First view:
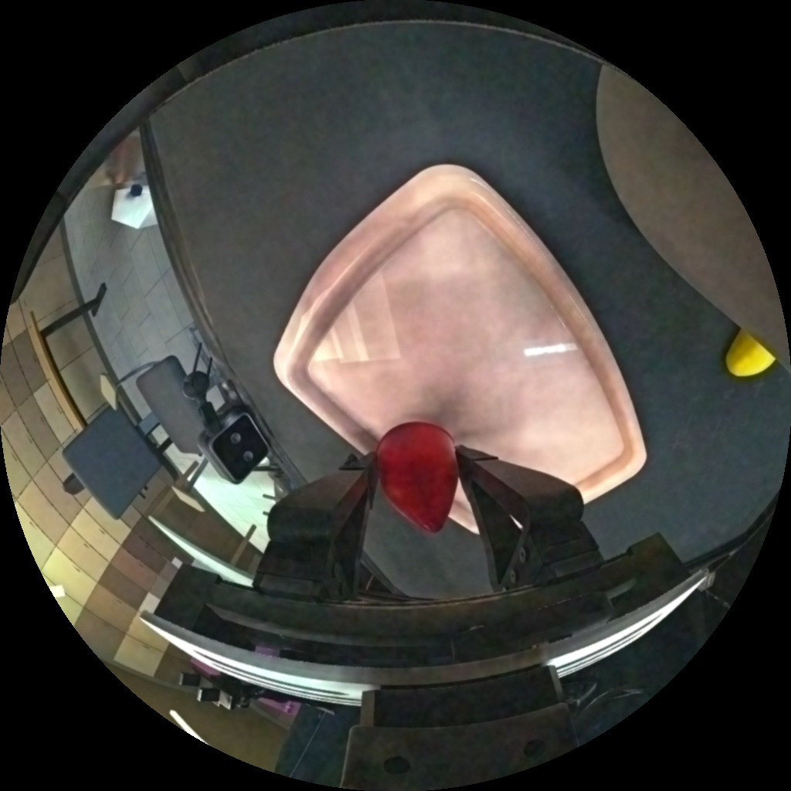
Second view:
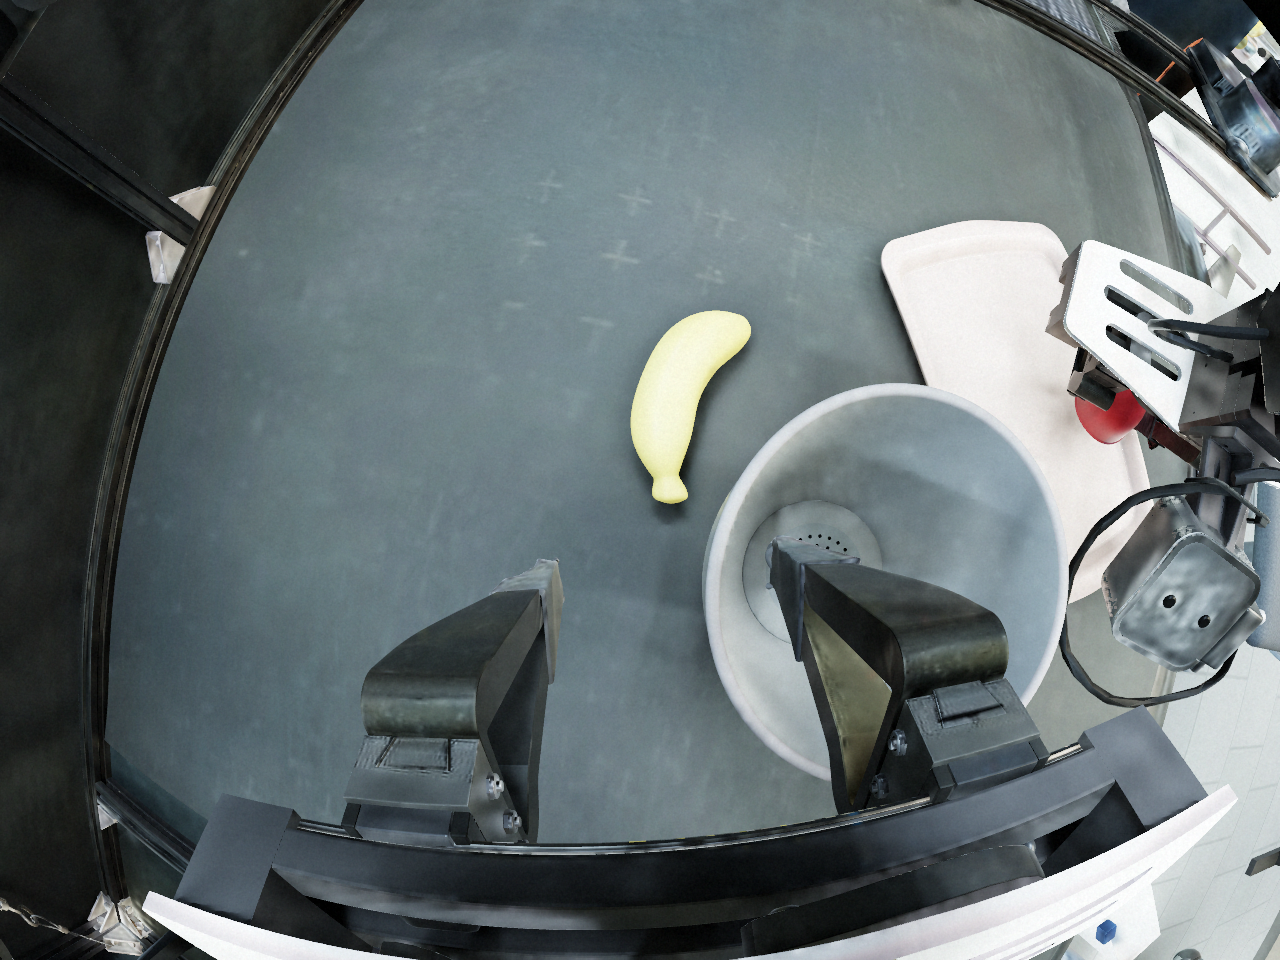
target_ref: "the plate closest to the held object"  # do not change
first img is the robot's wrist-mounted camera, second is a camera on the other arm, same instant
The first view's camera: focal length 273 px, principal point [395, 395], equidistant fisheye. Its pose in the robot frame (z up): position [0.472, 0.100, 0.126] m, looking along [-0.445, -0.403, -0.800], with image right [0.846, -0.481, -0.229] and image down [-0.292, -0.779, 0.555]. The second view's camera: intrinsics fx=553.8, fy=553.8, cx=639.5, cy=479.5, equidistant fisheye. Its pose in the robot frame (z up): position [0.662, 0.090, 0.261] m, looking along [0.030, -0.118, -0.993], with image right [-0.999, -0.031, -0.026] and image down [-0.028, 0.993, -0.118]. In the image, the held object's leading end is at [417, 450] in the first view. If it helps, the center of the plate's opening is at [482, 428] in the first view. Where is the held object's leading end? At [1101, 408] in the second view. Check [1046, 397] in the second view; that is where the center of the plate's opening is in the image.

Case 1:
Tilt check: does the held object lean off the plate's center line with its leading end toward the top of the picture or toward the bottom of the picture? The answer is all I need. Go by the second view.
down

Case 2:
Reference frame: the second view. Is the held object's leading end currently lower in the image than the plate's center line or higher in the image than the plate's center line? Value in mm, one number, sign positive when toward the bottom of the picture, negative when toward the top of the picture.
16.7

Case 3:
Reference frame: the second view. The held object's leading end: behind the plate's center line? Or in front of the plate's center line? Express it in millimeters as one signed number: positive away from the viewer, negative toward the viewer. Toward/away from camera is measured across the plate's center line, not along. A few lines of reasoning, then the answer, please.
The second view: leading end at [1101, 408], plate at [1046, 397]
The first view: leading end at [417, 450], plate at [482, 428]
Let g be the gap along the axis, d the offset away from the second view's camera, and s the offset downward in the second view
s ≈ 16.7 mm
In the second view it looks 30.1 mm out along the axis: 0.69 g + 0.73 d - 0.03 s = 30.1
In the first view it looks -34.8 mm across the axis (right is positive): -0.81 d - 0.58 s = -34.8
Solving: g = 11.5 mm, d = 31.0 mm
=> 31.0

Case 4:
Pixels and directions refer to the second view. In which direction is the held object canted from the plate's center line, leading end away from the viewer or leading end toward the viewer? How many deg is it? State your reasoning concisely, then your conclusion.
If it were straight, the held object would be seen about 48° from end-on
It's seen about 38° from end-on
Its back end leans 48 - 38 = 10° toward the viewer, so its leading end points away from the viewer
=> away, 10°

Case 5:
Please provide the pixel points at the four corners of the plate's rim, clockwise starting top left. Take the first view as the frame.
[451, 168], [641, 465], [479, 536], [274, 375]

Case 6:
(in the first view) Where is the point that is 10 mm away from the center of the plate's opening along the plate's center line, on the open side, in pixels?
[482, 440]

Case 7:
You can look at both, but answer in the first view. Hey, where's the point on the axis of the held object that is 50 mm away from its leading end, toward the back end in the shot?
[426, 534]

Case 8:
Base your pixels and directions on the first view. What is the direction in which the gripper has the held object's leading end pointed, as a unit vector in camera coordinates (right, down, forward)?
[-0.02, -0.55, 0.83]

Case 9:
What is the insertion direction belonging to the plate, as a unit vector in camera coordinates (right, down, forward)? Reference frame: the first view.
[0.23, -0.56, 0.80]

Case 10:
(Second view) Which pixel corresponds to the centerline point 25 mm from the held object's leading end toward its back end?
[1122, 392]

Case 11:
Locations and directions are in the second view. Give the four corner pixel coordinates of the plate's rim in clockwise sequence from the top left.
[884, 251], [1054, 229], [1157, 529], [1003, 615]

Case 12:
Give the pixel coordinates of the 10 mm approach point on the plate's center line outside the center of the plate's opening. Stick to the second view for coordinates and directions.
[1057, 393]

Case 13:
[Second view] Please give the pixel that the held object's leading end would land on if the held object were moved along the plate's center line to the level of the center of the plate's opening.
[1088, 413]

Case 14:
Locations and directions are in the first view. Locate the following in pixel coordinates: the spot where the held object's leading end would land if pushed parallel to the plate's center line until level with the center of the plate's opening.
[420, 435]

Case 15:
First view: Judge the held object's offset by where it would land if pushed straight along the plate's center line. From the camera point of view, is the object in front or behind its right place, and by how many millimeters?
Behind, 10.3 mm
